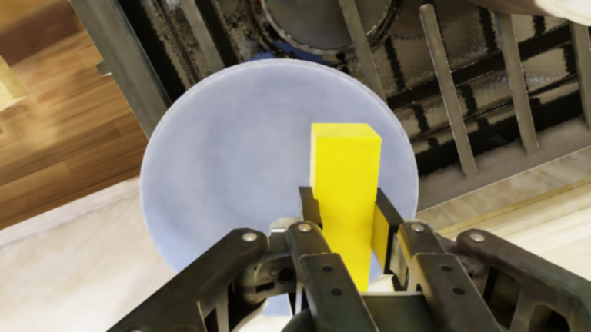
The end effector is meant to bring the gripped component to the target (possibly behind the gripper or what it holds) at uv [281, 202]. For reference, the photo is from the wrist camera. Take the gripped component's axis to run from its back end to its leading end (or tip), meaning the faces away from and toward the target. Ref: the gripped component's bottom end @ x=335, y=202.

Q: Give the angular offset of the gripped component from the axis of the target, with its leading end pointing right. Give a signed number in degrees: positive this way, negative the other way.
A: 1
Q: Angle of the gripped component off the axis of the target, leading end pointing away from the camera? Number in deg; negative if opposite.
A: 0
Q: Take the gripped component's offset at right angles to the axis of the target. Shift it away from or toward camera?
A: Away
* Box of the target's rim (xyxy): [143, 63, 415, 313]
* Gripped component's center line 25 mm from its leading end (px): x=342, y=226
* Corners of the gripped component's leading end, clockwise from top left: x=311, y=122, x=367, y=123, x=355, y=272, x=307, y=272
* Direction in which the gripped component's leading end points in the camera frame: [-0.03, -0.32, 0.95]
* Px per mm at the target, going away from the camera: 1.5
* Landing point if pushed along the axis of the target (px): x=325, y=175
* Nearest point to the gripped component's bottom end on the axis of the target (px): x=282, y=235
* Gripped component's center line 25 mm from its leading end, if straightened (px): x=343, y=226
